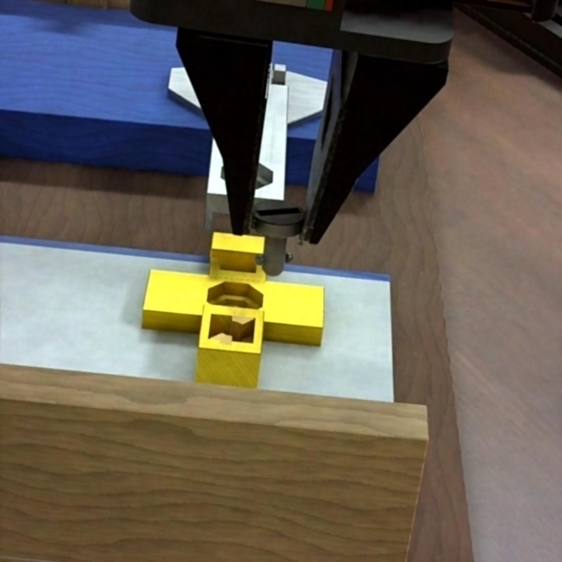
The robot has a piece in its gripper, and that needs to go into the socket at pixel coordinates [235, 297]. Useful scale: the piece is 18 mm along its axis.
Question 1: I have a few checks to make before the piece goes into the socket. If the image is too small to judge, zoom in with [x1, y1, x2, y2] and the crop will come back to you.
[120, 170, 360, 410]
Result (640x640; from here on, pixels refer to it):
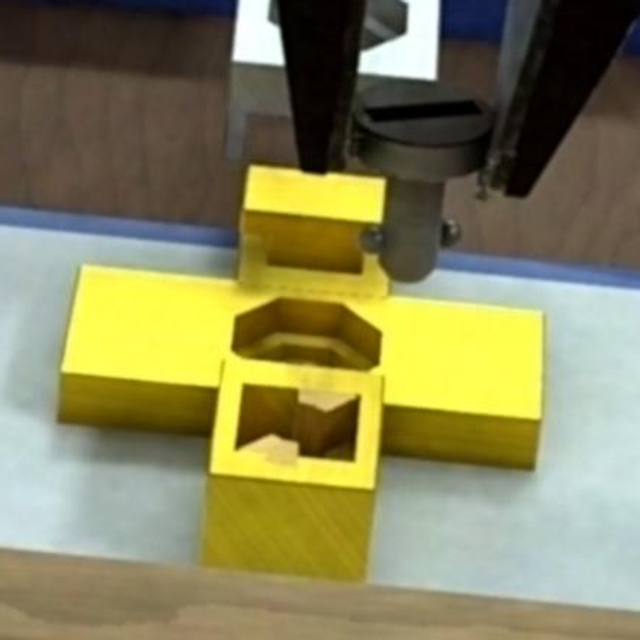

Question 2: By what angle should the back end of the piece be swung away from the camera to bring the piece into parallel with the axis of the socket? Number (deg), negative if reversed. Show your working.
If it were straight, the piece would be seen about 57° from end-on
It's seen about 61° from end-on
Its back end leans 61 - 57 = 4° away from the camera, so its leading end points toward the camera
=> -4

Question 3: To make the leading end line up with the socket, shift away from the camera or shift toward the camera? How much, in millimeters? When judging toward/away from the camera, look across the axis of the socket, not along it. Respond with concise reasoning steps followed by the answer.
Leading end at (405, 275), socket at (306, 341)
Gap along the axis ≈ 9.9 mm
Pushed straight in, it lands at (396, 358)
Its miss has a component of 7.7 px toward the camera
Scale that way ≈ 5.51 px/mm
Offset = 7.7 / 5.51 = 1.4 mm
=> Away, 1.4 mm
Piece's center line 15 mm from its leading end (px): (419, 141)
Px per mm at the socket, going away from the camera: 5.5
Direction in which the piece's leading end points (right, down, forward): [-0.09, 0.87, 0.48]
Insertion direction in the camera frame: [-0.10, 0.83, 0.54]
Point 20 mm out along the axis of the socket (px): (323, 172)
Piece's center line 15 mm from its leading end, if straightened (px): (420, 146)
